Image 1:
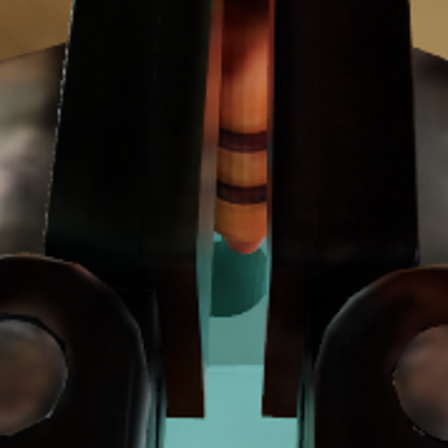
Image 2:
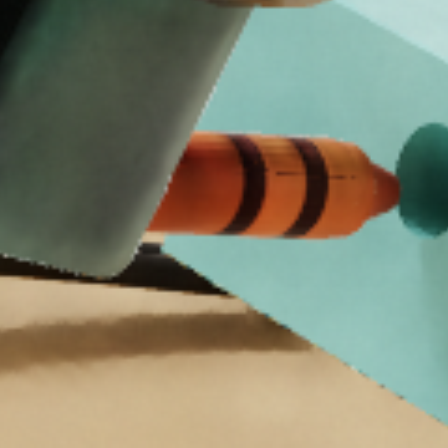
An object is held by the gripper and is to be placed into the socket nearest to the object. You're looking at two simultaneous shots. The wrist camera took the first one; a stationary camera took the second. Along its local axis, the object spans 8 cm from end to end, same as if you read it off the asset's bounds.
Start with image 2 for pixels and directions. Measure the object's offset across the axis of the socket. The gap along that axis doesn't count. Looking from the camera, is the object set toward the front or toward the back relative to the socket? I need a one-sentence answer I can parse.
It is set toward the back.
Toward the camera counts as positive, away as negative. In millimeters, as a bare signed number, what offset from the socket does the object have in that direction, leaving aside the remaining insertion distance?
-2.6
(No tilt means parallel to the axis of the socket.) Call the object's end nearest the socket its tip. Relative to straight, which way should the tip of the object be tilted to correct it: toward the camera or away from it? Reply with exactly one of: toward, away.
toward
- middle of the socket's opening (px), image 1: [218, 271]
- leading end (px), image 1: [244, 240]
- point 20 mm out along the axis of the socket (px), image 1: [233, 119]
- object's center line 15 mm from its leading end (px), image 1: [245, 127]
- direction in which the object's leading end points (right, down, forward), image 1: [0.02, 0.69, 0.72]
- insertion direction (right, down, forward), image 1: [-0.04, 0.70, 0.72]
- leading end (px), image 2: [389, 191]
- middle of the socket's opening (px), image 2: [430, 180]
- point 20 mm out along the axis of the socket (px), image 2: [233, 166]
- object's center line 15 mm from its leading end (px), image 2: [249, 185]
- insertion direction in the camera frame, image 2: [0.74, 0.09, 0.67]
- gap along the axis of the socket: 2.0 mm
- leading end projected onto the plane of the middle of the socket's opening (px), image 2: [408, 193]
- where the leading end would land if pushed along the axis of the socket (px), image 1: [242, 254]
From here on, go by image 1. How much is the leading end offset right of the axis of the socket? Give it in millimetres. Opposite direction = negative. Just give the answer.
1.9
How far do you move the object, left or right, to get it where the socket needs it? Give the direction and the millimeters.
1.9 mm left
